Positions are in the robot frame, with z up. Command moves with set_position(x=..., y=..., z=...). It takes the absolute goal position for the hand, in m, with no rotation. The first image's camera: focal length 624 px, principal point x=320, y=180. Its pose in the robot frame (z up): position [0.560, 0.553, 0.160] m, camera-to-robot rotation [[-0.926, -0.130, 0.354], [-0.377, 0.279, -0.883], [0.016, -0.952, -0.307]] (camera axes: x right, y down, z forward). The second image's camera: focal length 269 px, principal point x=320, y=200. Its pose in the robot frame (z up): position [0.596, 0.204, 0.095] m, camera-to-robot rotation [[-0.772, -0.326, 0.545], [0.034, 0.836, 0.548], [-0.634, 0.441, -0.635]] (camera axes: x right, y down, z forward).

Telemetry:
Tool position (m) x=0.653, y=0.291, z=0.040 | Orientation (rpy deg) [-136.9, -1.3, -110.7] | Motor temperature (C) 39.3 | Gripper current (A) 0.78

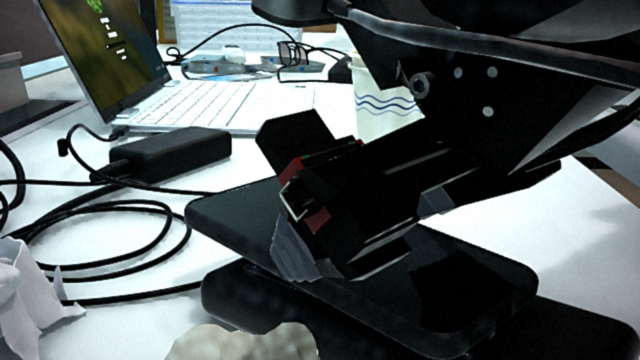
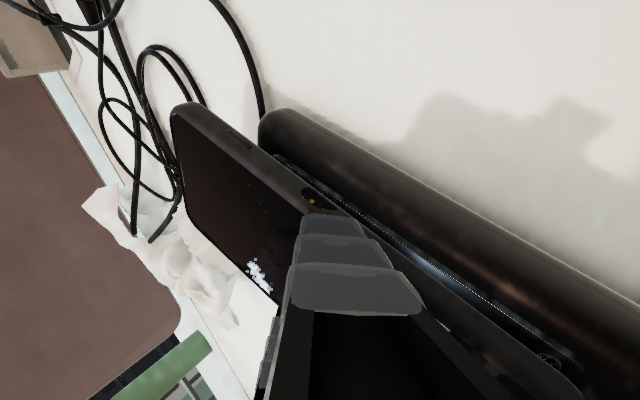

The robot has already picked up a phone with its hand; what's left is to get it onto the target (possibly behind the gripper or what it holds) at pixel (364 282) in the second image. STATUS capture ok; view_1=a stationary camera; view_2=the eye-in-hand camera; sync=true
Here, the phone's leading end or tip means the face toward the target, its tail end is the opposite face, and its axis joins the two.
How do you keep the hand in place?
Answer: set_position(x=0.653, y=0.291, z=0.040)

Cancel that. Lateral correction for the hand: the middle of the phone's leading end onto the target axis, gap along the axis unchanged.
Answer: set_position(x=0.634, y=0.295, z=0.040)
